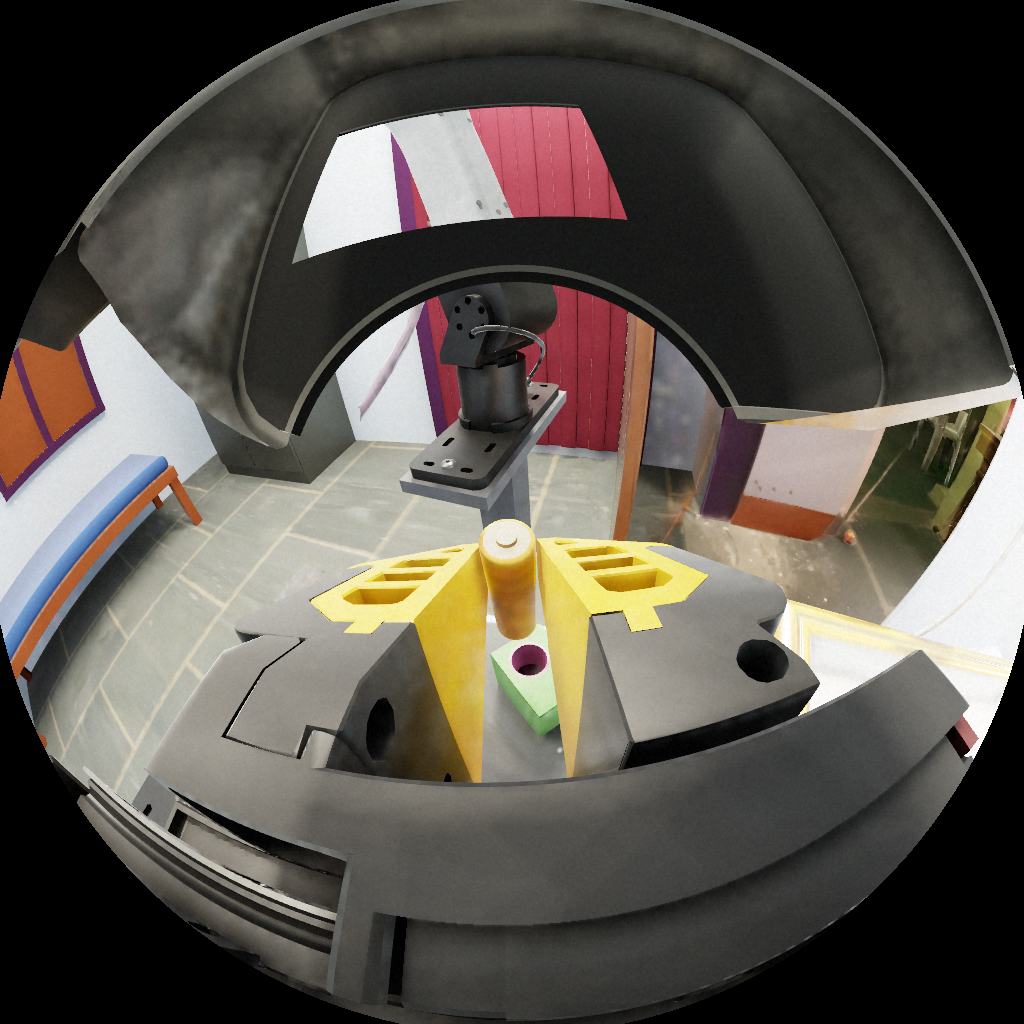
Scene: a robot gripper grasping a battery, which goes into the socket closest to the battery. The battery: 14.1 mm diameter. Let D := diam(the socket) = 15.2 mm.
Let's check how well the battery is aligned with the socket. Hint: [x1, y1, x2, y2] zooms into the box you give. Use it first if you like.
[430, 480, 650, 700]
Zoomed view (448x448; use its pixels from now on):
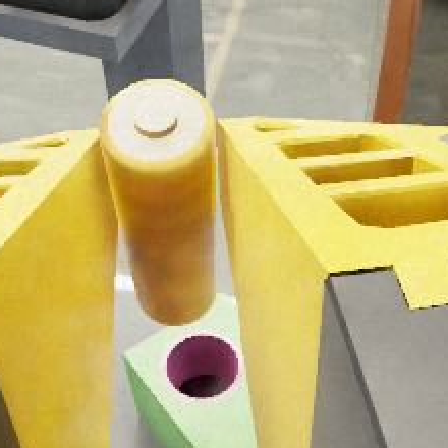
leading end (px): (176,290)
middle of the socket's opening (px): (202,365)
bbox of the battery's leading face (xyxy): [136, 255, 216, 327]
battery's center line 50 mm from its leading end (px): (155,116)
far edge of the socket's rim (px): (199,334)
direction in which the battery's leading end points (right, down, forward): [0.06, 0.67, 0.74]
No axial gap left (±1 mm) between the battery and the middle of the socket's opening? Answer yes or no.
no
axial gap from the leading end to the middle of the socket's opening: 30.5 mm
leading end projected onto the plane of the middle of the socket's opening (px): (185,366)
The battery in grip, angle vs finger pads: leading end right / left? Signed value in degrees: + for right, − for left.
0
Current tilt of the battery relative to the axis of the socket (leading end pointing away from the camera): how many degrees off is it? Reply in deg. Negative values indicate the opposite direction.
7
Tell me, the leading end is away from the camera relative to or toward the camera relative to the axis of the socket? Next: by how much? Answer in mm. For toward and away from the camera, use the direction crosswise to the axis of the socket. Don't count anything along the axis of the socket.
away, 0.3 mm
